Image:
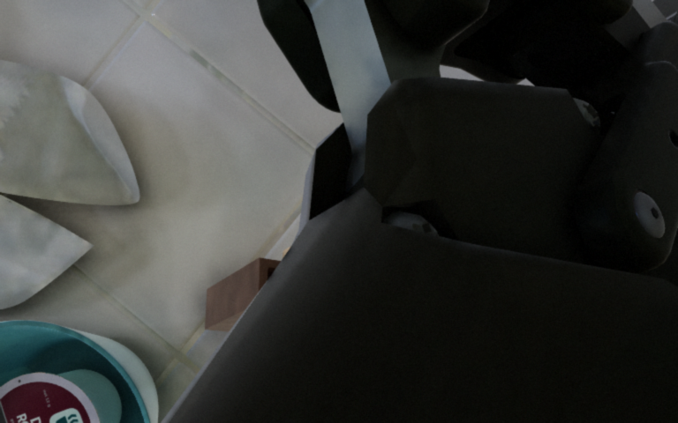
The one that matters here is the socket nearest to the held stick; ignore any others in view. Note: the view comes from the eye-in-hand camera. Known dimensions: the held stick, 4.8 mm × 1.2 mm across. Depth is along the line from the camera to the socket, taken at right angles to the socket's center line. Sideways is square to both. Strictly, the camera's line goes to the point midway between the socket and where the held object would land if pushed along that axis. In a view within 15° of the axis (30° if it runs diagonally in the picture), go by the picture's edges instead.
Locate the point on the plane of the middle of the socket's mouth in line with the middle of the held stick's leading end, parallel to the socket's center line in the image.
(275, 261)
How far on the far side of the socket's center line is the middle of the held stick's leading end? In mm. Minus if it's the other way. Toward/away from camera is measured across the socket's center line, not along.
4.6
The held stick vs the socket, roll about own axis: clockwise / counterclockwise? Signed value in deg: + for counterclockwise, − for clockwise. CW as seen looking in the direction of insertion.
-5.0
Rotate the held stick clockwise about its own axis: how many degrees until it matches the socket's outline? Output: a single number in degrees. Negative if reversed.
-5.0
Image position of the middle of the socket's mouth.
(272, 277)
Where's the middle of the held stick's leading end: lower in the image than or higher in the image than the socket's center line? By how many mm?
4.6 mm higher
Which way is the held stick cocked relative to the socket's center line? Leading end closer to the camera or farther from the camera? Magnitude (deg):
Hard to tell from this view: somewhere between 26.0 degrees closer and 11.0 degrees farther. A closer look or another angle would help.
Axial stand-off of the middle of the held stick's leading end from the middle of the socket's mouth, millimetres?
7.0 mm
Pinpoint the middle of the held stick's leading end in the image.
(283, 256)
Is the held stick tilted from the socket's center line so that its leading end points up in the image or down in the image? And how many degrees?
Unclear from this view: somewhere between 14.0 degrees up and 23.0 degrees down. A closer look or another angle would help.
